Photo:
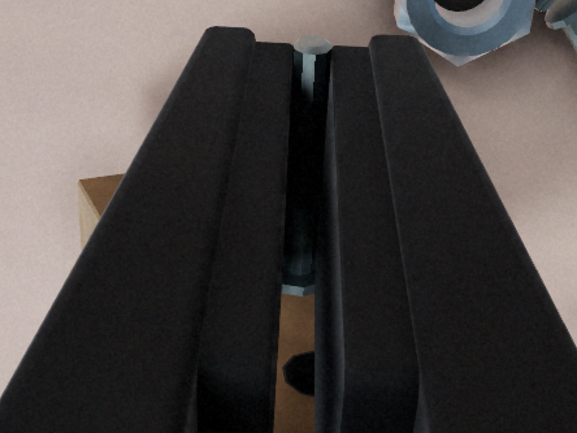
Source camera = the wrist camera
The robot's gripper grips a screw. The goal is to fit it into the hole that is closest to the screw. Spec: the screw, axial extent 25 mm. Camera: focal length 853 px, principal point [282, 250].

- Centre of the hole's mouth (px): [318, 373]
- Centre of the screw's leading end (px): [297, 285]
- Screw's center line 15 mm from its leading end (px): [305, 150]
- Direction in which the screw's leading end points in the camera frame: [-0.03, 0.77, 0.63]
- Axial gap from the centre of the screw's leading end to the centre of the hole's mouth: 11.7 mm
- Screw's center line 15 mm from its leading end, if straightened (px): [311, 139]
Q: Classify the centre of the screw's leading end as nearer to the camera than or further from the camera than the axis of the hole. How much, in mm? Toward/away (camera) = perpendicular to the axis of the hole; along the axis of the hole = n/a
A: 1.7 mm nearer
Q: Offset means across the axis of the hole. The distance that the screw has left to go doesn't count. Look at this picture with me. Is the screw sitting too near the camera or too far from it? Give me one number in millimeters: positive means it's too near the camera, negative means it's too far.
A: +1.7 mm
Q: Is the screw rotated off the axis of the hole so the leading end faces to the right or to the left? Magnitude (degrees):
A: 1° right
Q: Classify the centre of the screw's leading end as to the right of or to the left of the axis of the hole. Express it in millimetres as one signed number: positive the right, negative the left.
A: -3.0
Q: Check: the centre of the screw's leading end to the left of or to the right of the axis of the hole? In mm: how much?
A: 3.0 mm left
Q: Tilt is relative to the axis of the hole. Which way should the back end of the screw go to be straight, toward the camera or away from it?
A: Away from the camera, by 8°.
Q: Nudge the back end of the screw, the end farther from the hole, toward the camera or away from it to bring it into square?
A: Away from it
